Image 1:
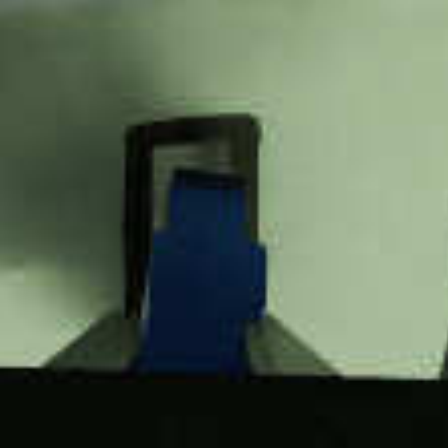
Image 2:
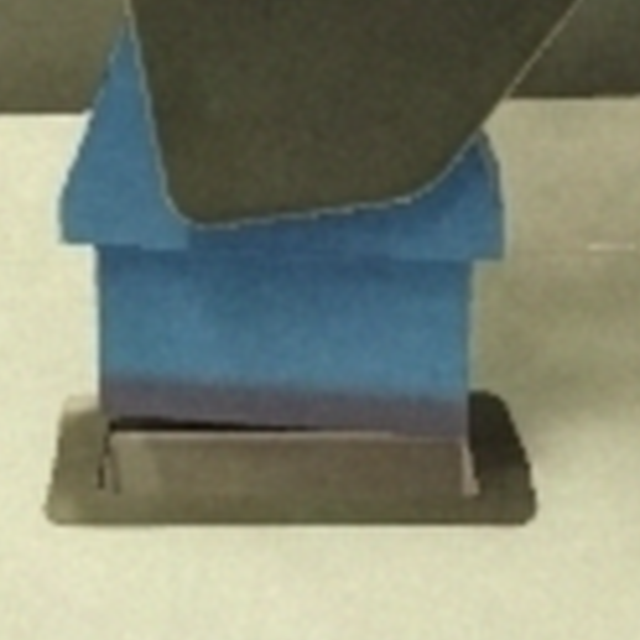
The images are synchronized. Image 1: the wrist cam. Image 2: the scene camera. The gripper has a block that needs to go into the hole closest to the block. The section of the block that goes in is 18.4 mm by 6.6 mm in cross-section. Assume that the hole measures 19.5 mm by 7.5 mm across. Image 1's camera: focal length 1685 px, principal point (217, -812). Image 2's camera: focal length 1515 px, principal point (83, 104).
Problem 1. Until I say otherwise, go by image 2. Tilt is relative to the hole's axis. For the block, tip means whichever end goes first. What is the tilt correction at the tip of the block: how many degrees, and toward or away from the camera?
9° away from the camera
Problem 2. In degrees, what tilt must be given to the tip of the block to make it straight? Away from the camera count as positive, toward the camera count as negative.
+9°
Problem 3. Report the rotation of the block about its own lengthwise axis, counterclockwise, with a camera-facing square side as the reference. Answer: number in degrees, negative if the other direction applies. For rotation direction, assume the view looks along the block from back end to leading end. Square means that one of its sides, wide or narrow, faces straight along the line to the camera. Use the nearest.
-7
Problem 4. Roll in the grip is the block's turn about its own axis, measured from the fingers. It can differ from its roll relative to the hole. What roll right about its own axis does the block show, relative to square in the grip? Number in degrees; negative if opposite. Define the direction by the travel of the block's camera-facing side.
-7
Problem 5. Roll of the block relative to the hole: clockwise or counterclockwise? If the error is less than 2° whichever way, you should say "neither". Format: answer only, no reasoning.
clockwise
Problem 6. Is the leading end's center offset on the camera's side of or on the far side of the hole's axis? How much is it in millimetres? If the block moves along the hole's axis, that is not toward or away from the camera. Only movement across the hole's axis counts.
far side, 0.1 mm
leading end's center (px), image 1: (195, 266)
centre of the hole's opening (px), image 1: (191, 240)
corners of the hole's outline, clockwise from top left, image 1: (151, 146), (234, 139), (231, 331), (150, 340)
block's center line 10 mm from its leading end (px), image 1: (192, 356)
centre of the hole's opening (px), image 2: (285, 454)
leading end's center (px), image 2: (285, 401)
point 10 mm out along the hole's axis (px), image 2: (280, 284)
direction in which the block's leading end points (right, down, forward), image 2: [0.03, 0.98, 0.20]
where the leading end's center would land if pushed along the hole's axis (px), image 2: (287, 453)
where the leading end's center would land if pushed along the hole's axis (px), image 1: (190, 239)
